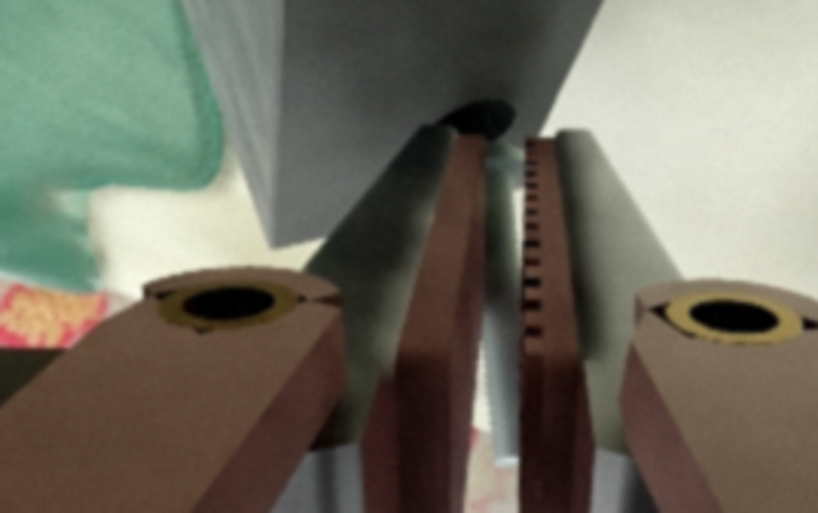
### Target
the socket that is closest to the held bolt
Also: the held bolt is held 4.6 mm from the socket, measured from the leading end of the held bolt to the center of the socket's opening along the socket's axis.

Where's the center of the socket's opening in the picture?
(470, 129)
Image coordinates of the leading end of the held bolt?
(483, 152)
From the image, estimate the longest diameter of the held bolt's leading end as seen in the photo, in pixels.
84 px
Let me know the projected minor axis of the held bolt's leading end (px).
38 px
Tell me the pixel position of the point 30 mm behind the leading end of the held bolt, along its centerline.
(512, 397)
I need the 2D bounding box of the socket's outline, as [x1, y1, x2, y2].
[423, 99, 515, 157]
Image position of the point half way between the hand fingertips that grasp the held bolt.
(503, 229)
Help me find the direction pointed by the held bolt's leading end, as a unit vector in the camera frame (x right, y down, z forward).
[-0.12, -0.97, 0.20]
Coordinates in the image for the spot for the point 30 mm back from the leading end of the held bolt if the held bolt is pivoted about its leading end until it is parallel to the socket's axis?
(578, 381)
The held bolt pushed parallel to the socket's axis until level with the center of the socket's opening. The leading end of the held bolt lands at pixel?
(470, 119)
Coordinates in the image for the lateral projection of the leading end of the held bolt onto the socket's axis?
(483, 161)
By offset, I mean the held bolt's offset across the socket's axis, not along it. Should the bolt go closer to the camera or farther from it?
Farther
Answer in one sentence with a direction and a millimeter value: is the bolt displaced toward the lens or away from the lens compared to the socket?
It is displaced 2.3 mm toward the lens.
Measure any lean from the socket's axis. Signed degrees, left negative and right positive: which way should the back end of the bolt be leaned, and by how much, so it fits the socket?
+15°
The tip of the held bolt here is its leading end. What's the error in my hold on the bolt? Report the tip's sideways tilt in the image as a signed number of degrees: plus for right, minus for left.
15°
